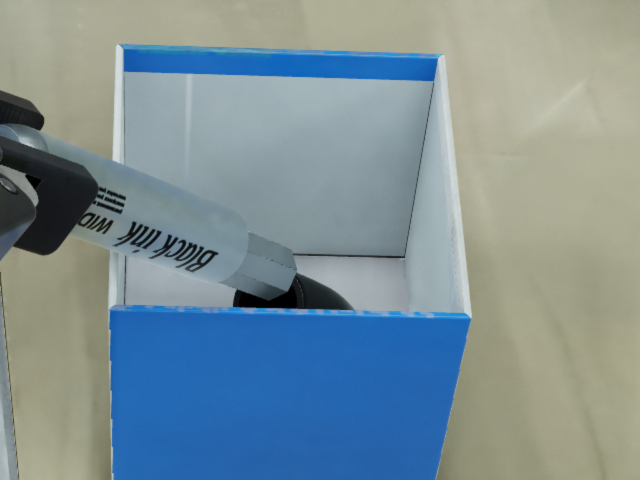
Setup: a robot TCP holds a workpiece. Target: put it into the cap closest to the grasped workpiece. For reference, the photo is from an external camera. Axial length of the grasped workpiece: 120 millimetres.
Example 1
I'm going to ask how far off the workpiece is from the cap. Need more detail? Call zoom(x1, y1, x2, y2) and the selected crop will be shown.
zoom(120, 150, 330, 360)
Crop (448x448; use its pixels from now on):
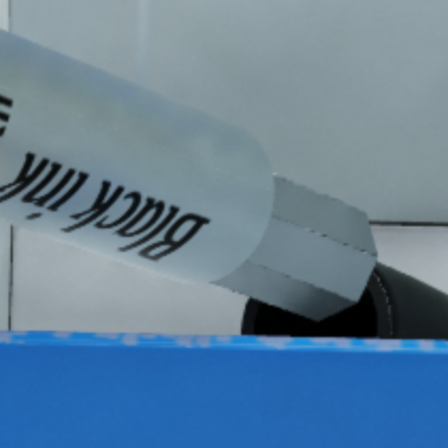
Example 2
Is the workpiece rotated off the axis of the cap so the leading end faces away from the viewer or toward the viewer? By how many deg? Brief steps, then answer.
If it were straight, the workpiece would be seen about 29° from end-on
It's seen about 35° from end-on
Its rear end leans 35 - 29 = 6° away from the viewer, so its leading end points toward the viewer
=> toward, 6°
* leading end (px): [324, 258]
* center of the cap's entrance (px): [315, 328]
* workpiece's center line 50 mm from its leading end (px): [97, 173]
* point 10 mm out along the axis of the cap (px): [279, 315]
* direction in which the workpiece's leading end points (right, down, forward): [0.52, 0.21, 0.83]
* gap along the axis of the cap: 3.9 mm
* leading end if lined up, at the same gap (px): [301, 323]
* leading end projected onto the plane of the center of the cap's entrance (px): [337, 264]
